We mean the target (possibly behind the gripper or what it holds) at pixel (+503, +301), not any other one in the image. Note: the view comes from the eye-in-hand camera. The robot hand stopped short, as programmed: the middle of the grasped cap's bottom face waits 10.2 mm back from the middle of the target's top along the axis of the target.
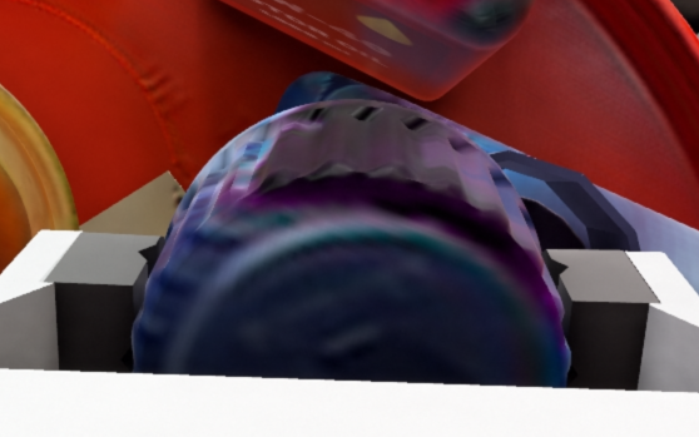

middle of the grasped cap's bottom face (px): [352, 282]
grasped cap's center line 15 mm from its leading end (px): [351, 334]
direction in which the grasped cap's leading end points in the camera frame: [-0.01, -0.24, 0.97]
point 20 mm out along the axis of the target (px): [531, 325]
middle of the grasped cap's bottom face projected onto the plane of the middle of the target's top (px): [351, 273]
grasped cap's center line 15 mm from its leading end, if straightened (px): [352, 298]
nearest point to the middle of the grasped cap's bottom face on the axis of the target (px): [516, 312]

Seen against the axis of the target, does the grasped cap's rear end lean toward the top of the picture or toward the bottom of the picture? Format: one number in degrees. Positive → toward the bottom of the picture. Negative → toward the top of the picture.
16

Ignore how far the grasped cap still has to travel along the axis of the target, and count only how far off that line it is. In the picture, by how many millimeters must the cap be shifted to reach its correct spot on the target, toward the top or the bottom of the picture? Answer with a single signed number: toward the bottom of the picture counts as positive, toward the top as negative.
+4.0 mm

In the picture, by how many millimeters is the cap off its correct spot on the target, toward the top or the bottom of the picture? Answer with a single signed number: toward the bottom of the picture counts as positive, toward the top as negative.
-4.0 mm

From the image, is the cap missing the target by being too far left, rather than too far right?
Yes
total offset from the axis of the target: 21.8 mm
